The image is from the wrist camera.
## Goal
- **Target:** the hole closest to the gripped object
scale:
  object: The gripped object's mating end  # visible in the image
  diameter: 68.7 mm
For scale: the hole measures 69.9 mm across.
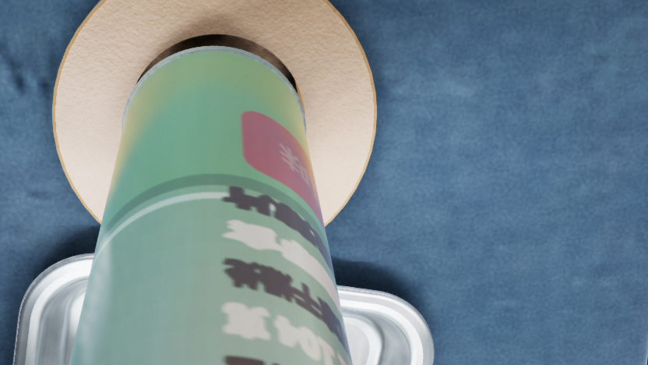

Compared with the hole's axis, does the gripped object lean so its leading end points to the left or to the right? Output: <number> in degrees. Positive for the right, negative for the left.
2

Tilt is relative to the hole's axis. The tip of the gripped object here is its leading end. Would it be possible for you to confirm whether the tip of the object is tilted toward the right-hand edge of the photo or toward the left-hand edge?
It is tilted toward the right-hand edge.

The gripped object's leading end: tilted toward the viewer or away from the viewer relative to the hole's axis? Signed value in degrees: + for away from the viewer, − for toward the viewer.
-10

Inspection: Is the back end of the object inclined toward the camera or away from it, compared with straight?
The back end is inclined 10° away from the camera.

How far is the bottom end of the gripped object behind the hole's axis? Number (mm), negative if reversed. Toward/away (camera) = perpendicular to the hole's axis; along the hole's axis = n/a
-1.2

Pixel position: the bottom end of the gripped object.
[214, 131]

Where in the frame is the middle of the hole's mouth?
[217, 121]

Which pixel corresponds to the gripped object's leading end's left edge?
[122, 135]

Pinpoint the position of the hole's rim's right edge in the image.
[304, 116]

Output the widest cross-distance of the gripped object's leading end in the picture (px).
183

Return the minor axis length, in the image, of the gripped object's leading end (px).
163

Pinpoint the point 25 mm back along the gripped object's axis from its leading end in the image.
[214, 163]

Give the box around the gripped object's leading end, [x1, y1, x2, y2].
[122, 45, 304, 209]

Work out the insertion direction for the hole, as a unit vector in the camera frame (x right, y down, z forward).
[-0.08, -0.30, 0.95]

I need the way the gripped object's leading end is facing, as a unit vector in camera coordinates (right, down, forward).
[-0.06, -0.45, 0.89]

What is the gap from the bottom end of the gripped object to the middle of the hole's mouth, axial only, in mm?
17.3

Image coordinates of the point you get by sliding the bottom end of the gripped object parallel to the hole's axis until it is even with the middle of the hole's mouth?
[214, 119]

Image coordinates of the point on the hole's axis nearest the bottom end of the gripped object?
[218, 134]
